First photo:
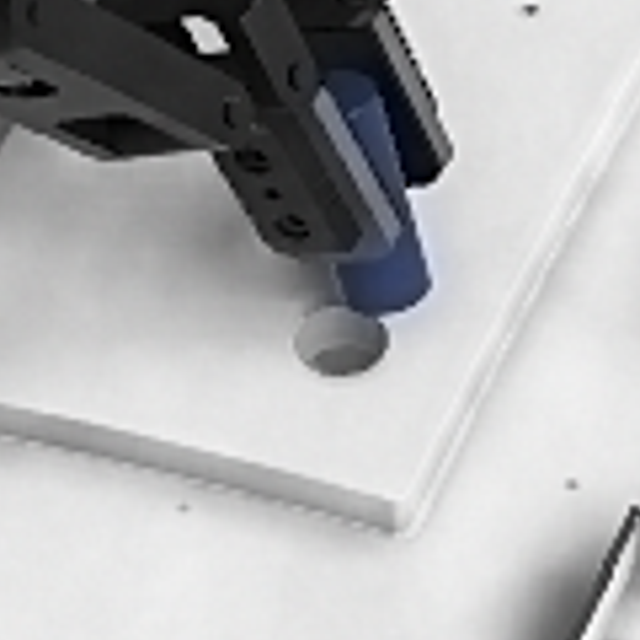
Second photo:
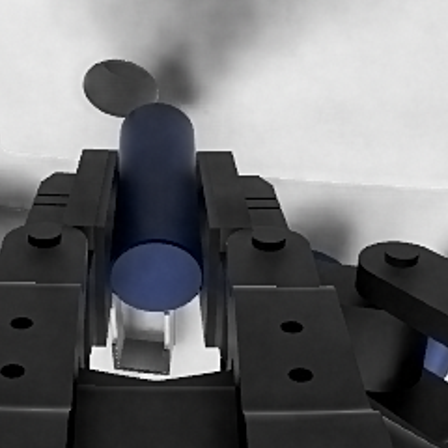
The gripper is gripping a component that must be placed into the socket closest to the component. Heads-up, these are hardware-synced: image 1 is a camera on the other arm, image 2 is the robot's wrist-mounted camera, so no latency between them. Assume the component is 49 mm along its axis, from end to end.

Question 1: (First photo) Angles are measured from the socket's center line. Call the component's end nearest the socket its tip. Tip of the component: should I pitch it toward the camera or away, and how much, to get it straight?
Away, 13°
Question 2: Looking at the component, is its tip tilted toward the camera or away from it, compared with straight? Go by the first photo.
toward
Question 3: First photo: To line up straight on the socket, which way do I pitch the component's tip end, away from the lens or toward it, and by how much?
Away from the lens, 13°
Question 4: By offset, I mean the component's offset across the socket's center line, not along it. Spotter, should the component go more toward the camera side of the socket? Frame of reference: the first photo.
Yes
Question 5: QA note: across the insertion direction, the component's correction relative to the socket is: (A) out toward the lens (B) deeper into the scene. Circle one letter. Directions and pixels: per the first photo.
A
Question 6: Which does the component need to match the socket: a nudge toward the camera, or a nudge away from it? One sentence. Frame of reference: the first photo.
It needs a nudge toward the camera.
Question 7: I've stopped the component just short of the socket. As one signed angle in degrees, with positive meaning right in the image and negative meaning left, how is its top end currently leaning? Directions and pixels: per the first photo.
-10°
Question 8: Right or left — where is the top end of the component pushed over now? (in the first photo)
It is pushed over to the left.
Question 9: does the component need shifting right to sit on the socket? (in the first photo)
no
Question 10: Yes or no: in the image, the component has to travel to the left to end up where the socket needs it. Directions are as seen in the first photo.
Yes
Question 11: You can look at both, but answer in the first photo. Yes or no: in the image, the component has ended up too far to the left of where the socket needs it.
No
